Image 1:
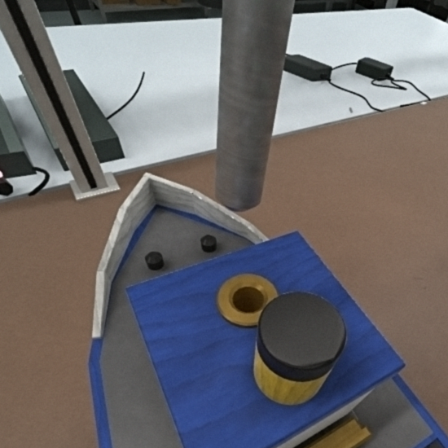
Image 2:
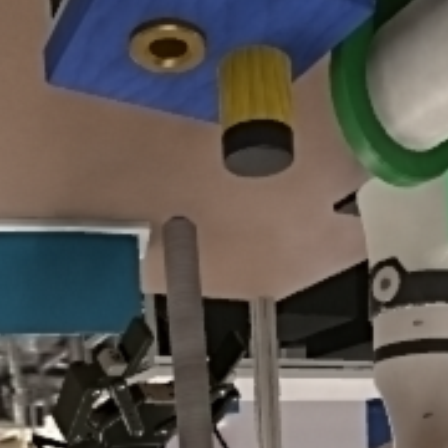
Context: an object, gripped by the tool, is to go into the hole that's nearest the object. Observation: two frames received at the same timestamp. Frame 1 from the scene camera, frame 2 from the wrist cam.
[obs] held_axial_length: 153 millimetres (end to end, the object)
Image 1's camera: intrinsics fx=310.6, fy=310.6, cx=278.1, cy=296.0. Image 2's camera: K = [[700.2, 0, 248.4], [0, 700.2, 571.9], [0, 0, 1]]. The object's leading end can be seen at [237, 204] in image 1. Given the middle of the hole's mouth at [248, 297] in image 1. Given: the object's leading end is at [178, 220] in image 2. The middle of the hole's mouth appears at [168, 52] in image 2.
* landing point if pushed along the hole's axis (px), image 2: [168, 63]
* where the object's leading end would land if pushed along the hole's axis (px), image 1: [238, 306]
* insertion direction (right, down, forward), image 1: [-0.10, 0.57, 0.81]
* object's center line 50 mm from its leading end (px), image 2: [195, 437]
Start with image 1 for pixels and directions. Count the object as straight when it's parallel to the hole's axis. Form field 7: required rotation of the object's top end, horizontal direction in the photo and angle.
Left, 6°
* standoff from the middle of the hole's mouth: 33 mm
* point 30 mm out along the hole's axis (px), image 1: [251, 207]
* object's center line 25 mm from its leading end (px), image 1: [256, 18]
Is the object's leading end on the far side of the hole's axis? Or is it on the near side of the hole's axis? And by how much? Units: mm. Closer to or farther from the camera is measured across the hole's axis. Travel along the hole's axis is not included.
near side, 3 mm
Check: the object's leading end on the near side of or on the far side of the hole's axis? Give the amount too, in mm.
near side, 3 mm
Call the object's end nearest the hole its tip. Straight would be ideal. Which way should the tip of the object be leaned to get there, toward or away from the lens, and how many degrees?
Away from the lens, 6°
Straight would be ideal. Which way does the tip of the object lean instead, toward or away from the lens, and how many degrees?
Toward the lens, 6°
